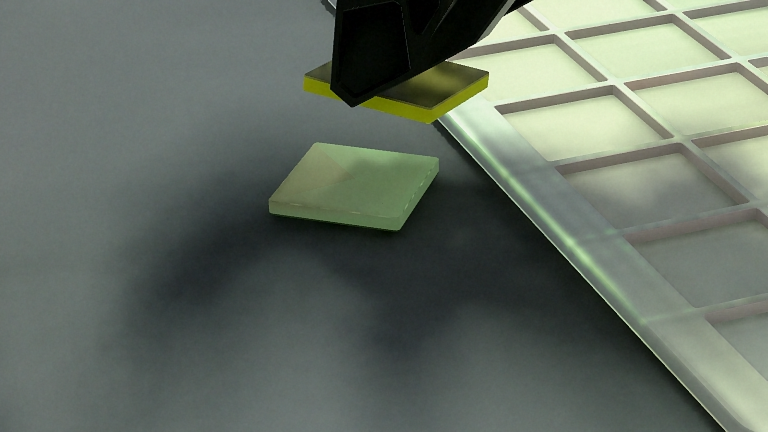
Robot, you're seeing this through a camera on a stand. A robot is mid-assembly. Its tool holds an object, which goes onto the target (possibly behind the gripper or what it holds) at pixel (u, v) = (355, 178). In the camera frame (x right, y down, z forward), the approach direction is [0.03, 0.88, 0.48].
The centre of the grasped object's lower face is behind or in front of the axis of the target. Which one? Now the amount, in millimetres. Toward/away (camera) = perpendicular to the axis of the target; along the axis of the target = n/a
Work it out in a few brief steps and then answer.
Lower end at (396, 88), target at (355, 178)
Gap along the axis ≈ 20.8 mm
Pushed straight on, it lands at (398, 186)
Its miss has a component of 9.2 px toward the viewer
Scale that way ≈ 2.35 px/mm
Offset = 9.2 / 2.35 = 3.9 mm
Final answer: In front, 3.9 mm

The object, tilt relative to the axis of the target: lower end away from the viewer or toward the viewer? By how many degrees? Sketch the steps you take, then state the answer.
If it were straight, the object would be seen about 65° from end-on
It's seen about 71° from end-on
Its rear end leans 71 - 65 = 6° away from the viewer, so its lower end points toward the viewer
Final answer: Toward, 6 deg

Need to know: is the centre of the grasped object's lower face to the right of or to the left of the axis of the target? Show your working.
Lower end at (396, 88), target at (355, 178)
Gap along the axis ≈ 20.8 mm
Pushed straight on, it lands at (398, 186)
Its miss has a component of 43.6 px to the right
Scale that way ≈ 5.11 px/mm
Offset = 43.6 / 5.11 = 8.5 mm
Final answer: Right

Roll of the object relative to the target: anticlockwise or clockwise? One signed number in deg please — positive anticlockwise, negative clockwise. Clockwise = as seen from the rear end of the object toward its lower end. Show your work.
Across its lower end, its midline runs from (334, 72) to (460, 105)
Matched to the target, that would run from (330, 75) to (463, 102)
So it's rolled about 9° clockwise
Final answer: -9

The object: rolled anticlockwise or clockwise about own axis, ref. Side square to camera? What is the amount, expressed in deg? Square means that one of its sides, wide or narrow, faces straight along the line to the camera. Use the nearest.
Clockwise, 25 deg

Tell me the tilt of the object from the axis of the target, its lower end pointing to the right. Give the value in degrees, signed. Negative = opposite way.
-7

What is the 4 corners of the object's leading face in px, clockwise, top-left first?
(301, 90), (366, 56), (489, 87), (429, 124)

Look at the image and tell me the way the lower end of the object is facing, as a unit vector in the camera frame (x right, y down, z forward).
[-0.10, 0.92, 0.39]
